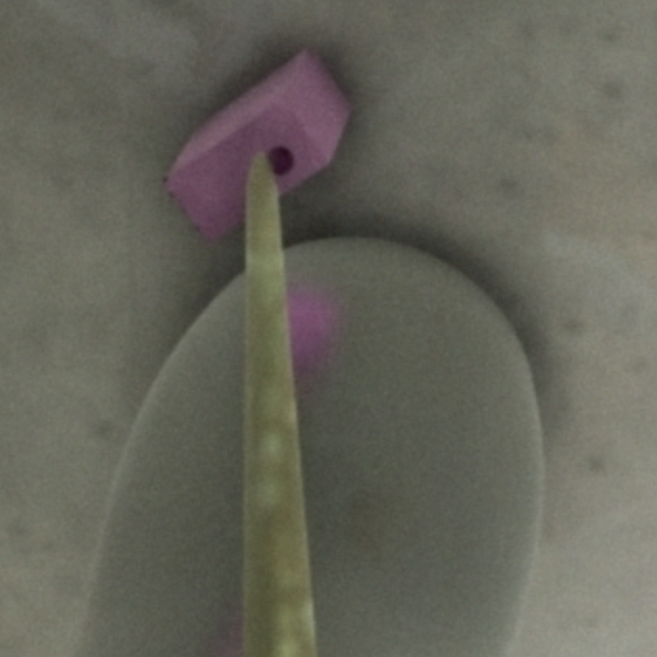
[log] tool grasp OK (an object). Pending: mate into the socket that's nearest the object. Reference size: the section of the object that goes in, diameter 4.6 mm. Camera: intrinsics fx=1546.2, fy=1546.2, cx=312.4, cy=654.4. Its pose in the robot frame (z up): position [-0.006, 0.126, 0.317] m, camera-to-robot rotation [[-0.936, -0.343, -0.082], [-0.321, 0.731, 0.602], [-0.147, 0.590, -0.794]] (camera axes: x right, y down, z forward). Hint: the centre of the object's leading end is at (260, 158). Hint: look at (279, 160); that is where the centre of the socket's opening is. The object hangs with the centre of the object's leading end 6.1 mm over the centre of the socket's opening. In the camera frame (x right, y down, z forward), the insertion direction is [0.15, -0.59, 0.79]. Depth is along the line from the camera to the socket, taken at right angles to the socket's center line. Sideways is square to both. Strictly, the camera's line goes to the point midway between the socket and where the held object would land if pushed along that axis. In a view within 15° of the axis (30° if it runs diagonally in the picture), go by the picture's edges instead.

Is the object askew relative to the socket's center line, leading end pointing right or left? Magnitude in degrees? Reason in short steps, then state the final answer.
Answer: Leading end at (260, 158)
50 mm back along its center line: (264, 257)
If it were straight, that would be at (205, 265)
The difference has a component of 49.4 px right
At about 6.46 px/mm, that's 49.4 / 6.46 = 7.6 mm
Its tail end leans asin(7.6 / 50) = 9° that way, so its leading end points left
=> Left, 9 deg
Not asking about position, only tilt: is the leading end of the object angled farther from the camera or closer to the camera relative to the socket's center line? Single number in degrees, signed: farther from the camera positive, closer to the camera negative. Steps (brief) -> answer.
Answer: Leading end at (260, 158)
50 mm back along its center line: (264, 257)
If it were straight, that would be at (205, 265)
The difference has a component of 32.5 px closer to the camera
At about 5.89 px/mm, that's 32.5 / 5.89 = 5.5 mm
Its tail end leans asin(5.5 / 50) = 6° that way, so its leading end points farther from the camera
=> 6
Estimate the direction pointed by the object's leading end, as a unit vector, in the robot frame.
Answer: [0.17, 0.09, -0.98]
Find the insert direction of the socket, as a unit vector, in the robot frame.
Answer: [0.00, 0.00, -1.00]
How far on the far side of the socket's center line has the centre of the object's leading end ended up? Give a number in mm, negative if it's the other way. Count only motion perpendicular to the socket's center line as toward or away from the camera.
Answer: -1.0
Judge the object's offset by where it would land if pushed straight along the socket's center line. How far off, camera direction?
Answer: 1.0 mm too close to the camera.
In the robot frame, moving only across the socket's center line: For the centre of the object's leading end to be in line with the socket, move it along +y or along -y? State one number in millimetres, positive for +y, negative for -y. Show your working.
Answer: Move right ≈ 3.3 mm, along [-0.99, 0.14, 0.00]
Move farther from the camera ≈ 1.0 mm, along [0.14, 0.99, 0.00]
y: 3.3 × 0.14 + 1.0 × 0.99 = 1.5 mm
=> 1.5
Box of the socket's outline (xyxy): [265, 146, 293, 175]
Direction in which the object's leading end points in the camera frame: [-0.04, -0.57, 0.82]
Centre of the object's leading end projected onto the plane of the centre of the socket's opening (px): (266, 147)
